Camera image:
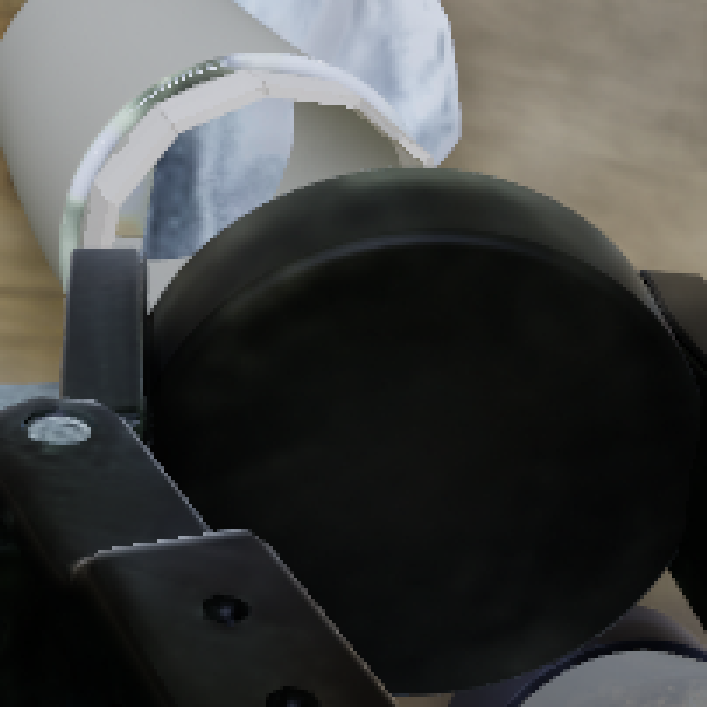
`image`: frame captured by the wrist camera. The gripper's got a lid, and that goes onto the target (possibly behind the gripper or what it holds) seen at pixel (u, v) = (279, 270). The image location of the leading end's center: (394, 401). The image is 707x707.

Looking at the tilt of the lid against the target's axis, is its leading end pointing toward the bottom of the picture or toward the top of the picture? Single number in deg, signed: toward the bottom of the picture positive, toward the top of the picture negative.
-11
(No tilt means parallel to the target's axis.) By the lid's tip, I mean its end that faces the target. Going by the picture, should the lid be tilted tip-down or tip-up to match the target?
tip-down
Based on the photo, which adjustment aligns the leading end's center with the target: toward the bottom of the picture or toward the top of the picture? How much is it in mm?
0.3 mm up
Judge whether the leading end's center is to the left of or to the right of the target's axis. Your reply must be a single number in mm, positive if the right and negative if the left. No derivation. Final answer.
-0.5
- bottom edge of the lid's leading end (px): (374, 610)
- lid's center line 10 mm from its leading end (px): (412, 463)
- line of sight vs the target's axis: 25 degrees
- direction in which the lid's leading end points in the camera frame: [0.02, -0.44, 0.90]
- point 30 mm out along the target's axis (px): (366, 362)
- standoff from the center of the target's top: 39.3 mm
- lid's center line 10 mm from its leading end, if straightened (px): (434, 444)
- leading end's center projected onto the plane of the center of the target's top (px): (274, 272)
